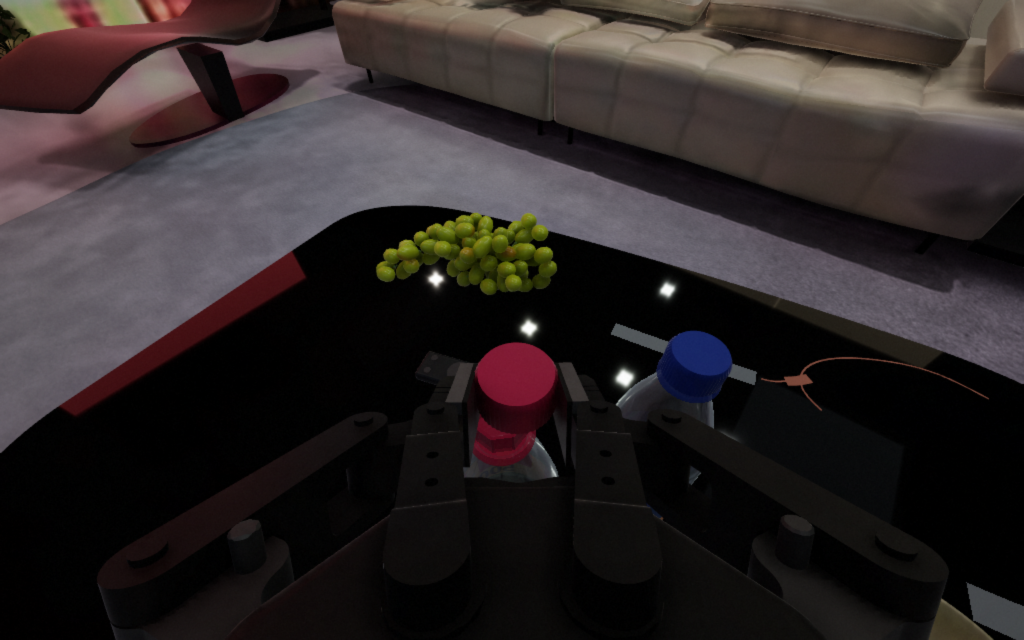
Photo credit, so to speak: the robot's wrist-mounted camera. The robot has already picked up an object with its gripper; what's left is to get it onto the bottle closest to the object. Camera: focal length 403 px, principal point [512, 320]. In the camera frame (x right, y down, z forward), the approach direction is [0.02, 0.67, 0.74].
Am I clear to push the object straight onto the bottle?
No. Move the object 7.1 mm left and 6.4 mm farther from the camera. Then push it straight on.
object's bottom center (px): [516, 397]
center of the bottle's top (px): [499, 413]
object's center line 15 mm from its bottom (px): [516, 373]
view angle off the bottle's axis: 29.3°
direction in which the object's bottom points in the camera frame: [0.01, 0.69, 0.73]
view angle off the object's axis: 32.5°

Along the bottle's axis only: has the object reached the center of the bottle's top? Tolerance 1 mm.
no
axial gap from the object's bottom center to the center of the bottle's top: 22.7 mm
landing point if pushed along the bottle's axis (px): [517, 425]
